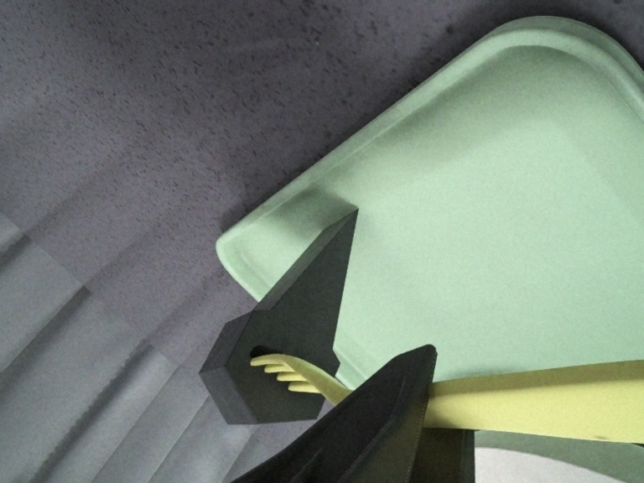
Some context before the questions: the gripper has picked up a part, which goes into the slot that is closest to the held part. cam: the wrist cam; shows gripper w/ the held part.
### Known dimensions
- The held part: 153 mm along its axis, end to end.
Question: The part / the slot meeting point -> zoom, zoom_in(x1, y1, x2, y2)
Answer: zoom_in(140, 253, 370, 483)
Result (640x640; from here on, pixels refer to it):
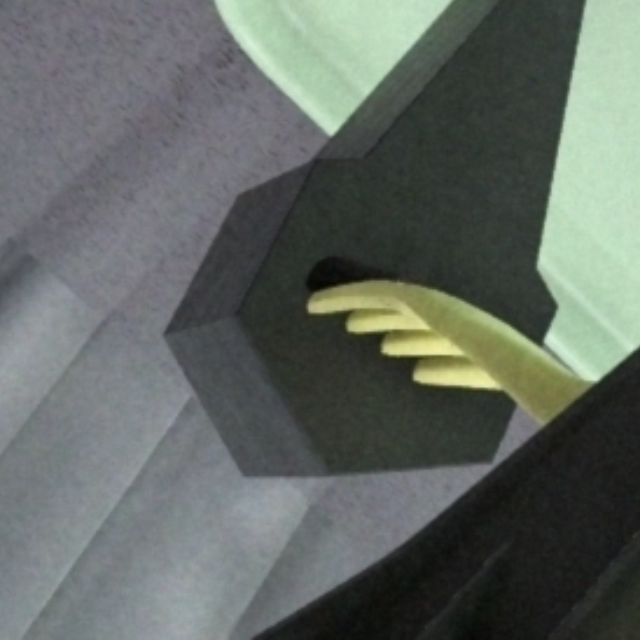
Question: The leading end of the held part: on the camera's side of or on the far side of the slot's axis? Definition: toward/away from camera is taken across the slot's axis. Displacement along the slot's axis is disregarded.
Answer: camera's side
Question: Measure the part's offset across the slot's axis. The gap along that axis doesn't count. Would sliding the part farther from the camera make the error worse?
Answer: No
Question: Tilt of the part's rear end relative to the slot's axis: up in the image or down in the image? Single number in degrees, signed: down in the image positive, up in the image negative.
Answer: 4
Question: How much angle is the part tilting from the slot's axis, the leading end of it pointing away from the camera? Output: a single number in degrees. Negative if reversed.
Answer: -8
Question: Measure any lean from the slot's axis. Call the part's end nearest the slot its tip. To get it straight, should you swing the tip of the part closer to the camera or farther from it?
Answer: farther
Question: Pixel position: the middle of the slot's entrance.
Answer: [406, 310]
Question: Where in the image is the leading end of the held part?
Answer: [368, 335]
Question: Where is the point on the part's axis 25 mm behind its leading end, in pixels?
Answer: [476, 330]
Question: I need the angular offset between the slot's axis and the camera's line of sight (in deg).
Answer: 24
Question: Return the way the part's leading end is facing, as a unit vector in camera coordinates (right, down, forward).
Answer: [-0.58, 0.20, 0.79]
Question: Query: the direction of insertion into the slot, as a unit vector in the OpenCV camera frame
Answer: [-0.45, 0.26, 0.85]
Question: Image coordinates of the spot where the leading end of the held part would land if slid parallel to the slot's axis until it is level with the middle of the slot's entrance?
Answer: [361, 336]
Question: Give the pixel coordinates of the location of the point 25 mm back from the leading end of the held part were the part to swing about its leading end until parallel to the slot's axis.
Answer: [448, 319]
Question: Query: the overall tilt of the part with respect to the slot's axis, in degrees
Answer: 9
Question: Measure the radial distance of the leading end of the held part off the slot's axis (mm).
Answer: 7.2
